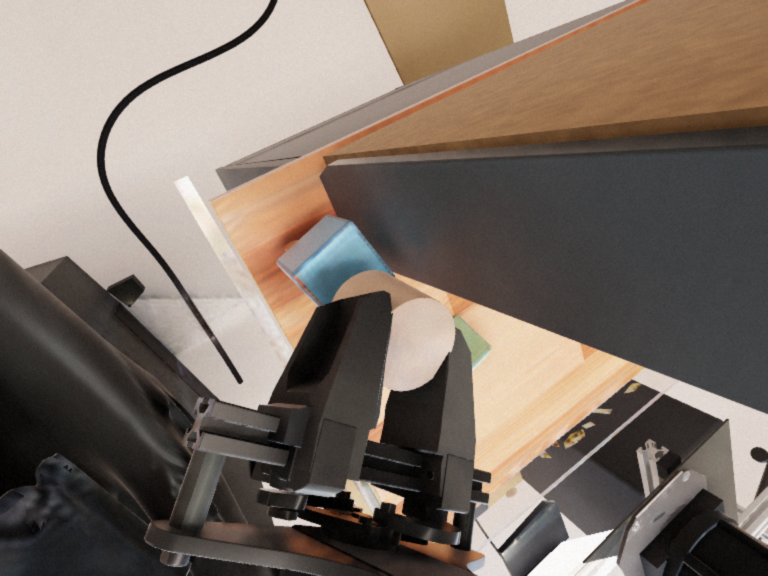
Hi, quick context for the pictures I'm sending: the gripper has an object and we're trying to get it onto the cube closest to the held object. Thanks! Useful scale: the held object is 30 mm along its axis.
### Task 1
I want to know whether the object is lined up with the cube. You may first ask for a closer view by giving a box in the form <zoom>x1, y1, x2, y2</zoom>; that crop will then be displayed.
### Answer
<zoom>210, 180, 450, 420</zoom>
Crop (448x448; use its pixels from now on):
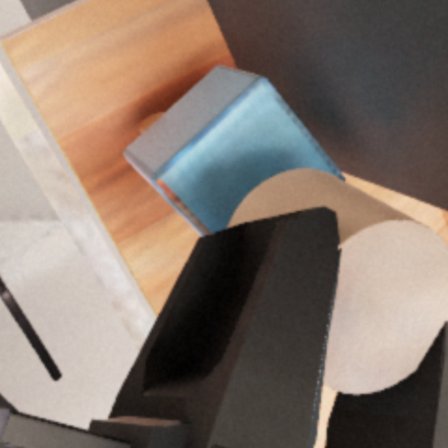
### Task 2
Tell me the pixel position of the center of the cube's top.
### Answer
(255, 180)
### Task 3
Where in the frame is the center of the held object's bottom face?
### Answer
(294, 244)
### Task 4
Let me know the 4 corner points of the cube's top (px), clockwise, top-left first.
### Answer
(149, 179), (264, 72), (350, 181), (248, 282)
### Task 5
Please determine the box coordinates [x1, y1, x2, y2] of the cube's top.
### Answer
[149, 72, 350, 282]
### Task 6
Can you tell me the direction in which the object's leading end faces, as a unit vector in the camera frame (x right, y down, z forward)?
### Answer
[-0.49, -0.30, 0.82]
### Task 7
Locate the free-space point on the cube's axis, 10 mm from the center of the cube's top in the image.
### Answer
(274, 191)
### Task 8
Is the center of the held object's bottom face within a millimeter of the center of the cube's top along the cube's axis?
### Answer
No
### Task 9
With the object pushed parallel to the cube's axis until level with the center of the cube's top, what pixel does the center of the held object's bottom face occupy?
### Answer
(262, 221)
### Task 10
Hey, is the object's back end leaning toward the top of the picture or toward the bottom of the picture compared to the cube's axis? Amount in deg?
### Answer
Down, 4°
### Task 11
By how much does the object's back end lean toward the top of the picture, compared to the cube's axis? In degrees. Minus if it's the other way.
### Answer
-4
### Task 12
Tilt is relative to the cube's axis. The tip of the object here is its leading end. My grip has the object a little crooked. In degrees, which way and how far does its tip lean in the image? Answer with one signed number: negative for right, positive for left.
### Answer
4°
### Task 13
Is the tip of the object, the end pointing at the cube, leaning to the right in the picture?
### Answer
No
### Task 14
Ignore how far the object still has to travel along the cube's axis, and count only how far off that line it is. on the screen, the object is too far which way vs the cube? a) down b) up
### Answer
a
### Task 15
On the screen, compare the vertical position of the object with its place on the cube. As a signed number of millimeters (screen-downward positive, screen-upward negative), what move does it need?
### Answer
-9 mm
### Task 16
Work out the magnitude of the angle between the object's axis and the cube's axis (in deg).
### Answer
6°
